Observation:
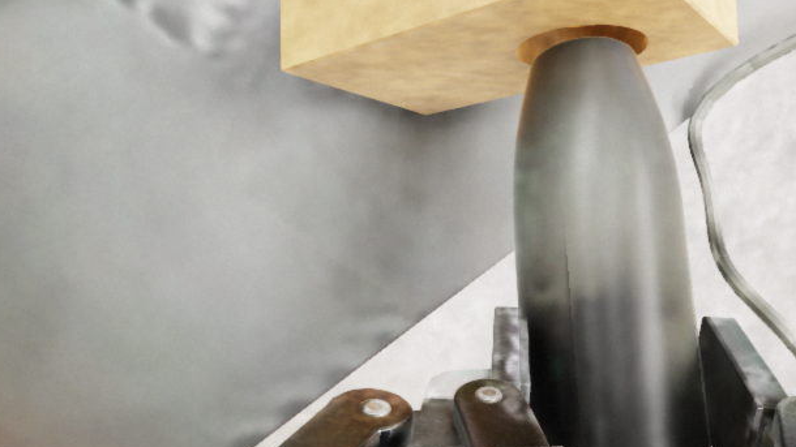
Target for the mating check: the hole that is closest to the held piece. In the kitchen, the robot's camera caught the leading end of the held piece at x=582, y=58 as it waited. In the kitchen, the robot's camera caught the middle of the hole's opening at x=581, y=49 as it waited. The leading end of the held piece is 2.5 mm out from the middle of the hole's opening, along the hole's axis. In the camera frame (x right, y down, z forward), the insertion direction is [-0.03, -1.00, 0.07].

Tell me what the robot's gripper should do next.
Swing the held piece's tail end 3° left and 8° farther from the camera, pivoting on its leading end. Shift the held piece 0.7 mm farther from the camera. Then push it straight in.
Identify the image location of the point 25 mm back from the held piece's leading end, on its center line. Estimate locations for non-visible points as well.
x=590, y=156
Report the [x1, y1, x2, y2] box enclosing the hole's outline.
[516, 24, 648, 70]
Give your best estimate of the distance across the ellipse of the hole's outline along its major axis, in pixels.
133
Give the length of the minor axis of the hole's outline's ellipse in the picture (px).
44
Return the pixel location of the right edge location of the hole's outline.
x=648, y=43
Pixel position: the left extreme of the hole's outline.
x=516, y=54
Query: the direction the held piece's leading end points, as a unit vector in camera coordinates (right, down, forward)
[-0.05, -0.98, 0.20]
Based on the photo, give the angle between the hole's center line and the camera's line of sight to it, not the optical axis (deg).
71
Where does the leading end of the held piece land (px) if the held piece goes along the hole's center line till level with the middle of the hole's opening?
x=581, y=48
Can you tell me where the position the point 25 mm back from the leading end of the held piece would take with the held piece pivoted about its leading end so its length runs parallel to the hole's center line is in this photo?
x=585, y=160
